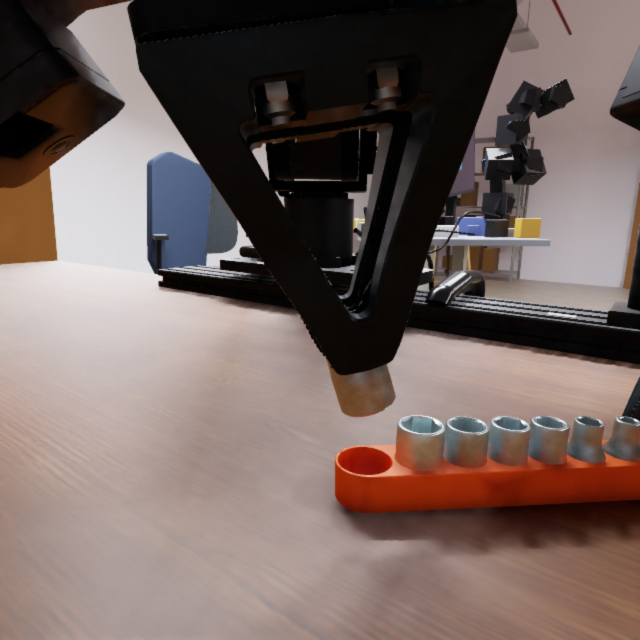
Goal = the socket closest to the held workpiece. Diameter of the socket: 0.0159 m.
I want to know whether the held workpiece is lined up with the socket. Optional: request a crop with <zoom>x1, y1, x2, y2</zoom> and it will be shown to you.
<zoom>300, 340, 460, 500</zoom>
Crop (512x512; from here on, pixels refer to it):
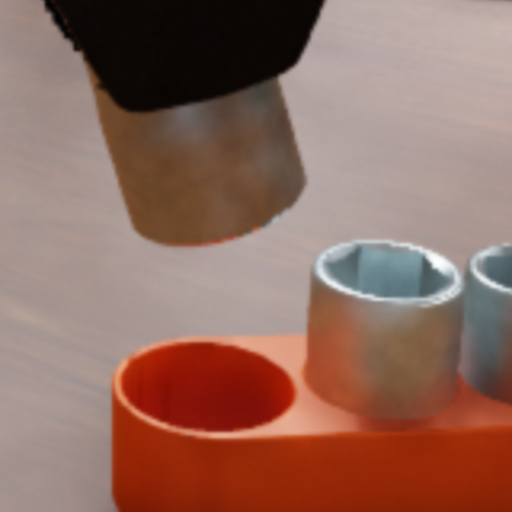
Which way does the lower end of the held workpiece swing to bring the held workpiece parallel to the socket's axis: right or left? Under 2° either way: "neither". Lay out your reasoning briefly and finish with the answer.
Lower end at [219, 203]
10 mm back along its center line: [188, 100]
If it were straight, that would be at [223, 94]
The difference has a component of 34.6 px left
At about 11.66 px/mm, that's 34.6 / 11.66 = 3.0 mm
Its top leans asin(3.0 / 10) = 17° that way, so its lower end points right
Answer: Left
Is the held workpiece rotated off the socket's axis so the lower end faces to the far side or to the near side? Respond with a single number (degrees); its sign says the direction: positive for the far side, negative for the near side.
4
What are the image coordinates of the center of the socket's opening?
[207, 384]
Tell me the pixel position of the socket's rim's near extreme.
[205, 431]
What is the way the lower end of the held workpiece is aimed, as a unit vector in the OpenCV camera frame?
[0.29, 0.93, 0.24]
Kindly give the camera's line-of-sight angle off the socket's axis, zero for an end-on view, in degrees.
61
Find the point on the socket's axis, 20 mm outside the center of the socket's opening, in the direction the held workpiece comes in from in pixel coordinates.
[215, 181]
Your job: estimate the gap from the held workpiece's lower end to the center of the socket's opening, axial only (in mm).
19.3
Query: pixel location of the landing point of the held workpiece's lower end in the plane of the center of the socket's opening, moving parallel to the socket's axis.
[211, 402]
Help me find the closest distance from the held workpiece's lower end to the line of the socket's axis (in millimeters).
3.2
